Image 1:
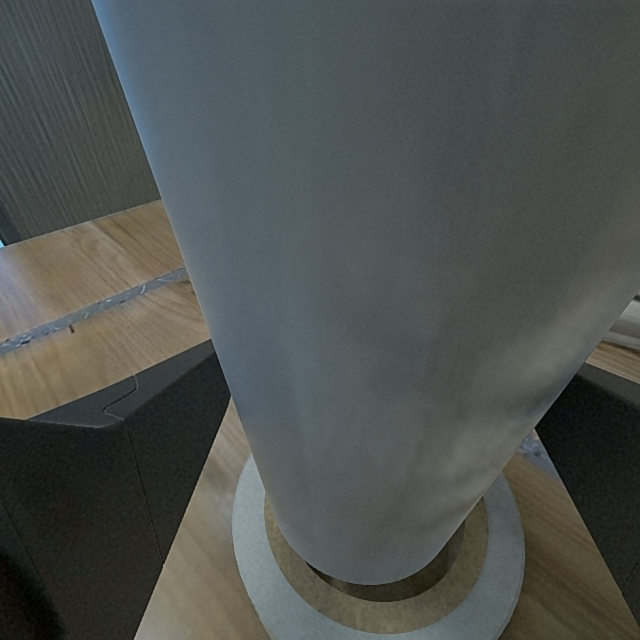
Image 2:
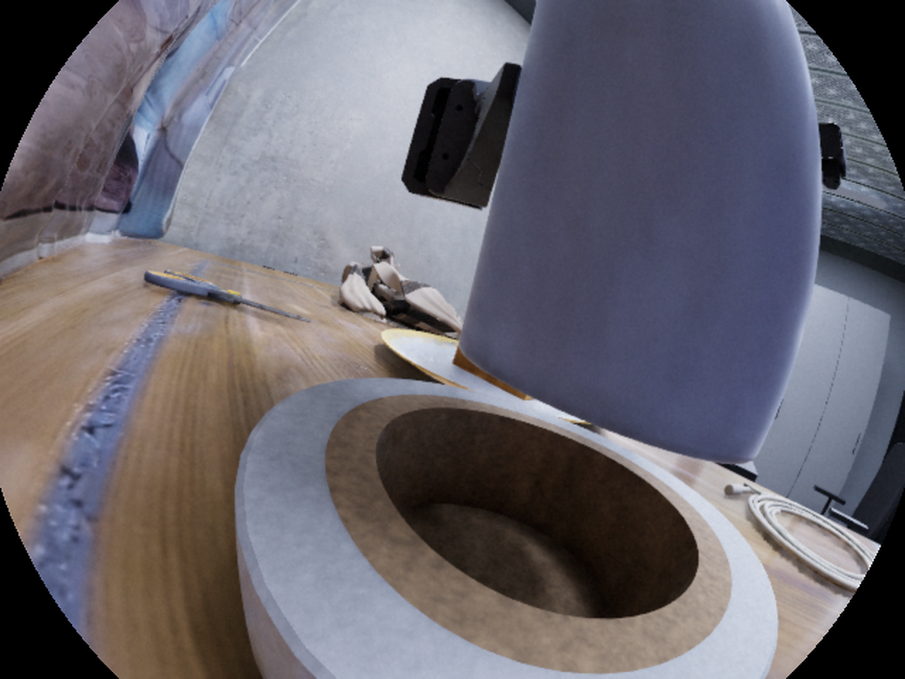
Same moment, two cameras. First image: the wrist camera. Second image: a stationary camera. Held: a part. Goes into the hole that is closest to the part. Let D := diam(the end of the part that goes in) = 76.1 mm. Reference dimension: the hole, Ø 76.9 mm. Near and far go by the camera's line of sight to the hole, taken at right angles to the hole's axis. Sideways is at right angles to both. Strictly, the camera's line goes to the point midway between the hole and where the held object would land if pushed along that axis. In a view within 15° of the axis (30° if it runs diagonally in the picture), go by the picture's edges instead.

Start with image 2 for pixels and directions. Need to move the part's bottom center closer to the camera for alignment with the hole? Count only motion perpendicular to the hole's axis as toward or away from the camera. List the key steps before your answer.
Image 2: bottom at [609, 394], hole at [550, 481]
Image 1: bottom at [360, 478], hole at [372, 495]
Let g be the gap along the axis, d the offset away from image 2's camera, and s the offset to the right in image 2
s ≈ 4.2 mm
In image 2 it looks 22.5 mm out along the axis: 0.92 g + 0.4 d - 0.01 s = 22.5
In image 1 it looks 5.0 mm out along the axis: 0.44 g - 0.88 d + 0.18 s = 5.0
Solving: g = 21.8 mm, d = 6.1 mm
Final answer: yes
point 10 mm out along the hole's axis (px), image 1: [374, 483]
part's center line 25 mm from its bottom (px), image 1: [365, 442]
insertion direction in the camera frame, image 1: [0.03, 0.78, 0.63]
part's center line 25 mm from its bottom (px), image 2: [642, 288]
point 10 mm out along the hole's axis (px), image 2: [568, 442]
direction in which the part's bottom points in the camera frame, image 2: [-0.29, 0.95, 0.12]
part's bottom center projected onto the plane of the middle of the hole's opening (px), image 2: [571, 478]
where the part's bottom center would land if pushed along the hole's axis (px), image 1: [358, 504]
